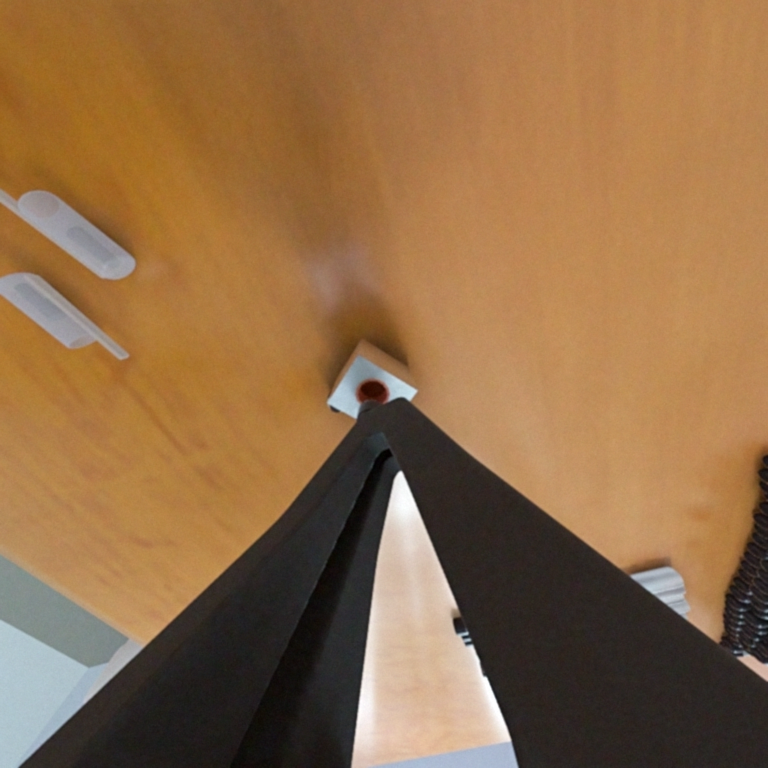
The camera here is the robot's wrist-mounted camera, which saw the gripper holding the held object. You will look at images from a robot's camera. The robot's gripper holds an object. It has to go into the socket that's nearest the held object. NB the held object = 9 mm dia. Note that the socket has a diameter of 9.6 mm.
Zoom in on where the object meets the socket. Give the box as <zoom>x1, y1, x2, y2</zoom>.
<zoom>340, 360, 440, 460</zoom>
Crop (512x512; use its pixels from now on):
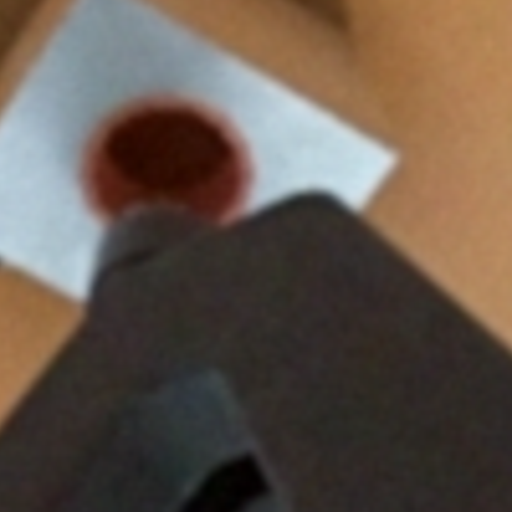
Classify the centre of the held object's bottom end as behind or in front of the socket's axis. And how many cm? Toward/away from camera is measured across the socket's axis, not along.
Behind, 0.40 cm
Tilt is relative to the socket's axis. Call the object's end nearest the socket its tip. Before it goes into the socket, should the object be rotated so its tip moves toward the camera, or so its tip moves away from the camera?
It should be rotated so its tip moves away from the camera.
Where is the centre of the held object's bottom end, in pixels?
x=163, y=255
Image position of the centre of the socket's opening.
x=167, y=176
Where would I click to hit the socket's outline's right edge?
x=242, y=178
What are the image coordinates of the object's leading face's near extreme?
x=164, y=195
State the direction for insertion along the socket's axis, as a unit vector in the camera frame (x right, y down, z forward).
[-0.03, -0.38, 0.92]
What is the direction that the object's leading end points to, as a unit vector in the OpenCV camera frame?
[0.00, -0.51, 0.86]
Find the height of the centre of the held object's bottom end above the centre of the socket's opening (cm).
0.33 cm
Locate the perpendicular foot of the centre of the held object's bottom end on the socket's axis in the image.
x=166, y=198
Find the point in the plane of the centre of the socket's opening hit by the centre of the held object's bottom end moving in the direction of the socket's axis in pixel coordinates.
x=164, y=231
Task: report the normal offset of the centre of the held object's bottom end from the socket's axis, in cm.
0.40 cm
